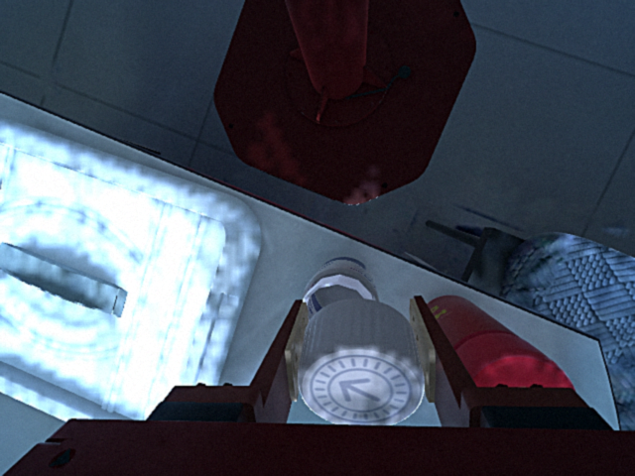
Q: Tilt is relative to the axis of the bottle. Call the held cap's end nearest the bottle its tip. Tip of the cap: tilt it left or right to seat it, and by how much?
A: Right by 3°
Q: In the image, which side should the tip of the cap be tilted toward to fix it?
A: Right
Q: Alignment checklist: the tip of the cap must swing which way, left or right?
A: right
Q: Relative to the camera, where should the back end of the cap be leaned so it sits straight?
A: Toward the camera
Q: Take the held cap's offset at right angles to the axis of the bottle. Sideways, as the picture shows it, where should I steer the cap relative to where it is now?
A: Further left
